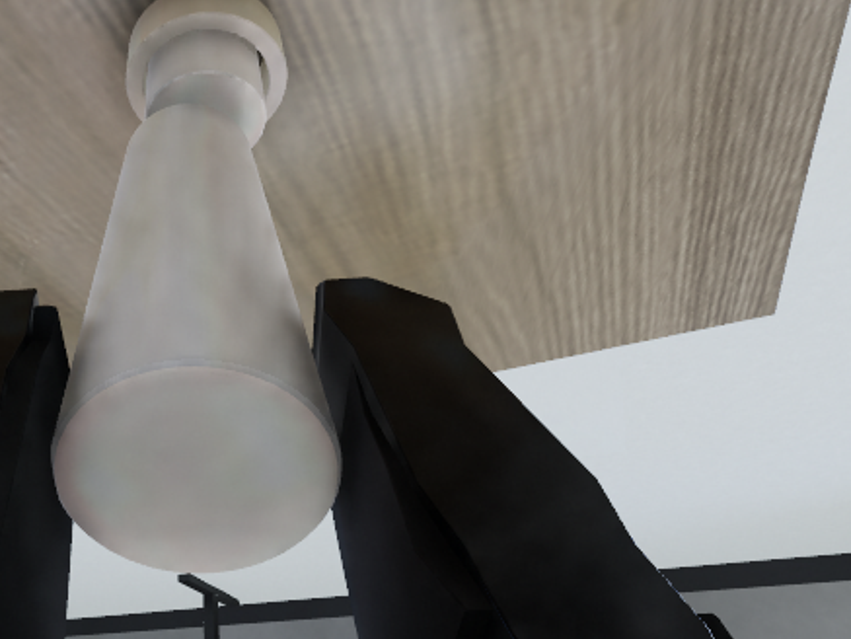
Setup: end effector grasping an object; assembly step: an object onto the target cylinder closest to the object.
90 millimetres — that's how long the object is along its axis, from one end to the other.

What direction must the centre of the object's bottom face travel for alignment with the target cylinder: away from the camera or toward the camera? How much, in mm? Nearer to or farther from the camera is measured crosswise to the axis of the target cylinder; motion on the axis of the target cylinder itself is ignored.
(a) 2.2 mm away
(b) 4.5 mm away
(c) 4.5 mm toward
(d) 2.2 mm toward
c
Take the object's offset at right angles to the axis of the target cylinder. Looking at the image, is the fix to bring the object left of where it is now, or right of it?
The fix is to bring it right.
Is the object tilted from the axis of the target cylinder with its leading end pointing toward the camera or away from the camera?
Away
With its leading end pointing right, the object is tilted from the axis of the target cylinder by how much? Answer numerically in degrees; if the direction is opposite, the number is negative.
-1
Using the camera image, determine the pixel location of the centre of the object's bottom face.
(188, 165)
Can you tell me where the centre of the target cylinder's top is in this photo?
(205, 123)
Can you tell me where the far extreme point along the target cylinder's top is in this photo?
(206, 167)
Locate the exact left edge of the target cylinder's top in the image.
(144, 125)
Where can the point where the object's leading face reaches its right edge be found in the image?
(252, 162)
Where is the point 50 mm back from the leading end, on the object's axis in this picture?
(191, 276)
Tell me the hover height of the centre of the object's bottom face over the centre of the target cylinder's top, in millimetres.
9.7 mm
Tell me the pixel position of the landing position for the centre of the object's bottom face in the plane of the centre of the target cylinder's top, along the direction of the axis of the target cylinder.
(187, 138)
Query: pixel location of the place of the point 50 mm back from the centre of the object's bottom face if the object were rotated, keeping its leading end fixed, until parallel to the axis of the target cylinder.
(191, 357)
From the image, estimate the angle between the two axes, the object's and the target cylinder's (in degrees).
22°
